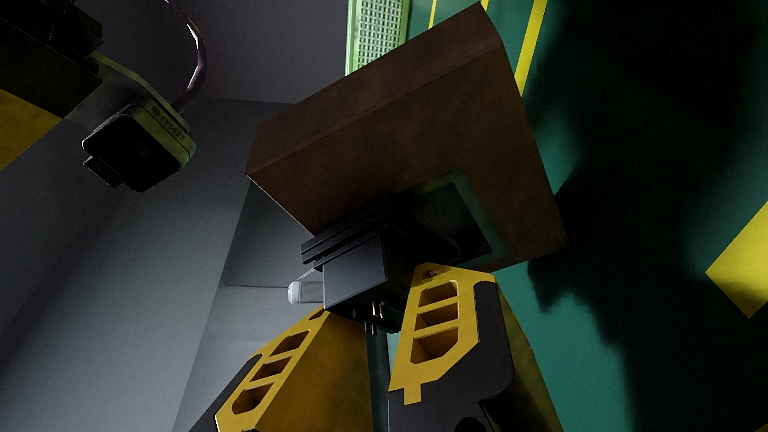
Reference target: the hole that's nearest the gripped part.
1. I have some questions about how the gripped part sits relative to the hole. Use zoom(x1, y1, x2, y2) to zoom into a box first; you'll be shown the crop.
zoom(210, 20, 570, 380)
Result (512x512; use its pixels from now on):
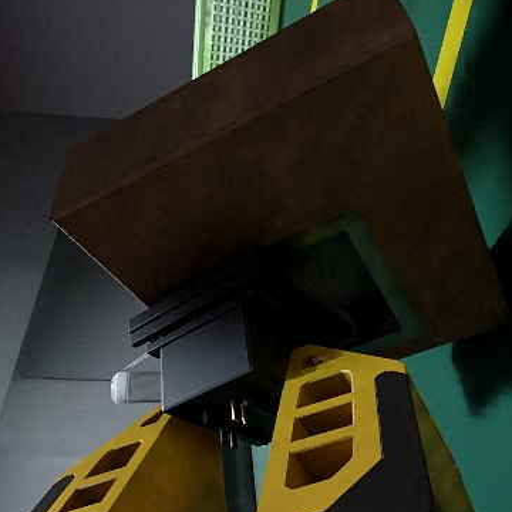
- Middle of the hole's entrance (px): [301, 313]
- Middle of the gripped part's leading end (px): [244, 318]
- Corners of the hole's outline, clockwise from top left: [188, 295], [344, 229], [403, 330], [268, 376]
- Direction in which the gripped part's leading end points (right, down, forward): [-0.11, -0.80, 0.59]
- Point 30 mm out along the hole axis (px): [315, 407]
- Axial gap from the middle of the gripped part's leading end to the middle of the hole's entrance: 0.0039 m
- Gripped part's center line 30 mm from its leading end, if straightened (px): [250, 416]
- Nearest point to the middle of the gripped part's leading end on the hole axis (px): [303, 324]

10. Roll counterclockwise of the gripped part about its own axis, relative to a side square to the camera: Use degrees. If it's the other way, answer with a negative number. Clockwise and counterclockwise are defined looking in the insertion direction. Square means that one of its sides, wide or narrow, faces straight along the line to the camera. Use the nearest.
35

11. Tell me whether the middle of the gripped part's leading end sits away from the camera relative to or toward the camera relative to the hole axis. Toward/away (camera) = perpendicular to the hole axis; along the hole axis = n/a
Toward

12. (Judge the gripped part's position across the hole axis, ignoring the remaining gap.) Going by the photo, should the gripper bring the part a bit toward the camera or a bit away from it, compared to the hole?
A bit away from the camera, 5.7 mm.

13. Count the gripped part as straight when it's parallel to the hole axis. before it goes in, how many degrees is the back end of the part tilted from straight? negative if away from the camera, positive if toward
-7°

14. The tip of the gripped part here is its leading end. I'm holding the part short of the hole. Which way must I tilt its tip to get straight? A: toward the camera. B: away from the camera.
B

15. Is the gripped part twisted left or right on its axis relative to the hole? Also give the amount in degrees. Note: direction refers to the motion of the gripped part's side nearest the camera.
Left, 10 deg

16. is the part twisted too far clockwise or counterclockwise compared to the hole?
counterclockwise

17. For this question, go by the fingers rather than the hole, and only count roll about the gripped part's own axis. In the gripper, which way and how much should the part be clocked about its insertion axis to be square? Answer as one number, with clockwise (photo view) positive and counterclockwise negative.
10°

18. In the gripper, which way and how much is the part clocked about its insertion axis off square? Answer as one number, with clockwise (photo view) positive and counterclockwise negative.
-10°

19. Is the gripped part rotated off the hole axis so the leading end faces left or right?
Left

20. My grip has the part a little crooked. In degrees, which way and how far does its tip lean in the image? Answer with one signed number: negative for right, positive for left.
2°
